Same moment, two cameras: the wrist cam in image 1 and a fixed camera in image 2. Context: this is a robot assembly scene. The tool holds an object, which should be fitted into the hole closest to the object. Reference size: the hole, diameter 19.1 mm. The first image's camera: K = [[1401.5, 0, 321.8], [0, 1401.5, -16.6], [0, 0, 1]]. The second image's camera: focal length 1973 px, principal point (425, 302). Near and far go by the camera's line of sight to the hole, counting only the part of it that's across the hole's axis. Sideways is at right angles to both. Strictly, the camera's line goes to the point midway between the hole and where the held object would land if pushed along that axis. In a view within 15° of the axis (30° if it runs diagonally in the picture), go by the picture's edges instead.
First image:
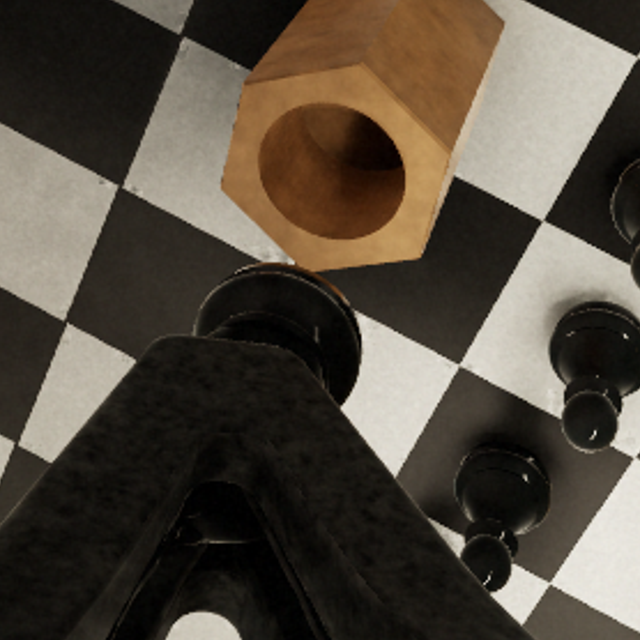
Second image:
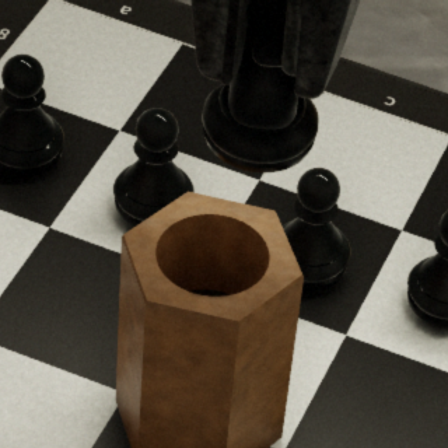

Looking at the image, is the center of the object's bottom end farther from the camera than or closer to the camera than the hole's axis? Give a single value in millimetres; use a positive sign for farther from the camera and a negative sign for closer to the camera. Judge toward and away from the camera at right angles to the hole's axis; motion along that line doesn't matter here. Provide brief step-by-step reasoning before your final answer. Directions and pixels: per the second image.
The second image: leading end at (258, 137), hole at (212, 254)
The first image: leading end at (286, 328), hole at (331, 172)
Let g be the gap along the axis, d the offset away from the second image's camera, and s the offset to the right in the second image
s ≈ 5.6 mm
In the second image it looks 19.3 mm out along the axis: 0.69 g + 0.72 d - 0.01 s = 19.3
In the first image it looks 4.2 mm across the axis (right is positive): 0.92 d + 0.39 s = 4.2
Solving: g = 25.8 mm, d = 2.2 mm
Answer: +2.2

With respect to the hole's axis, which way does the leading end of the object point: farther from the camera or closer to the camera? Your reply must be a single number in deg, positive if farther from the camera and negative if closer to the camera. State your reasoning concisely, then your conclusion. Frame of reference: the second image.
If it were straight, the object would be seen about 47° from end-on
It's seen about 48° from end-on
Its back end leans 48 - 47 = 1° farther from the camera, so its leading end points closer to the camera
Answer: -1

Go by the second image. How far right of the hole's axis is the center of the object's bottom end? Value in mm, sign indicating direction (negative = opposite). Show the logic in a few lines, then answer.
Leading end at (258, 137), hole at (212, 254)
Gap along the axis ≈ 25.6 mm
Pushed straight in, it lands at (246, 248)
Its miss has a component of 33.2 px right
Scale that way ≈ 5.96 px/mm
Offset = 33.2 / 5.96 = 5.6 mm
Answer: +5.6

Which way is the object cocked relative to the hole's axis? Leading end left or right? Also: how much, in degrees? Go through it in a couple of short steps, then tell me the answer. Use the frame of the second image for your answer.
Leading end at (258, 137)
20 mm back along its center line: (269, 40)
If it were straight, that would be at (268, 41)
The difference has a component of 1.5 px right
At about 6.59 px/mm, that's 1.5 / 6.59 = 0.2 mm
Its back end leans asin(0.2 / 20) = 1° that way, so its leading end points left
Answer: Left, 1°
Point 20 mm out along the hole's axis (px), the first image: (284, 254)
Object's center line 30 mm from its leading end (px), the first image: (192, 518)
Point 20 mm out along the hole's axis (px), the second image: (220, 168)
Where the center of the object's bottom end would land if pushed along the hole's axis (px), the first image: (345, 214)

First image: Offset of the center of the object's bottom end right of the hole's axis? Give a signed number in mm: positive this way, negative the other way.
+4.1

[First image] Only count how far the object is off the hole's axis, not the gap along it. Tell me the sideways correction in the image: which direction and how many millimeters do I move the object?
Left, 4.1 mm
